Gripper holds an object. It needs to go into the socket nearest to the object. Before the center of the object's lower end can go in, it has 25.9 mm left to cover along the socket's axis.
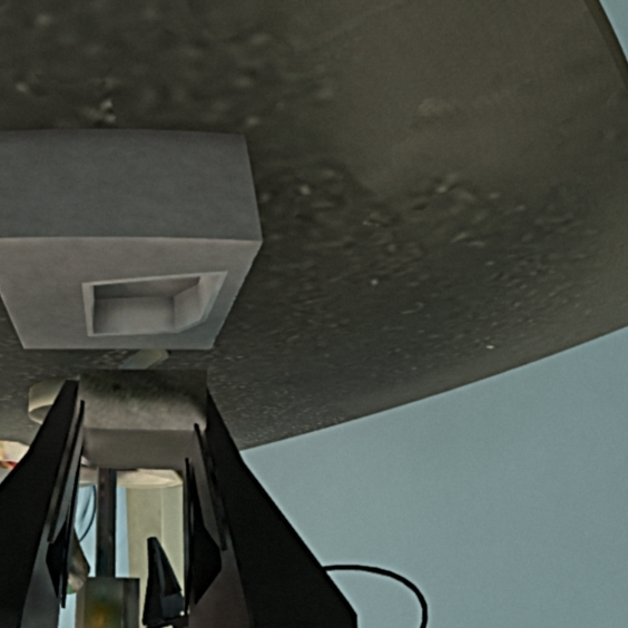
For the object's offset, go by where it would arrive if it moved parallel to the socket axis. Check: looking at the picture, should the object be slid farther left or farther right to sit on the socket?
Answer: Farther right
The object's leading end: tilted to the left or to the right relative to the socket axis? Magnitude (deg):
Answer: right, 4.2 degrees
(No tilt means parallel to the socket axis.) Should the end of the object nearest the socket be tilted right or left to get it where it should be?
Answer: left
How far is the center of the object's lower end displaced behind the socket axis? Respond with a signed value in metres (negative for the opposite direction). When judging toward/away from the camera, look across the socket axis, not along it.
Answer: -0.0003
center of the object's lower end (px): (139, 388)
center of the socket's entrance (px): (149, 307)
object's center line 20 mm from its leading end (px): (135, 456)
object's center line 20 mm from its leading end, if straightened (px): (140, 456)
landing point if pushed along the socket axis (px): (138, 307)
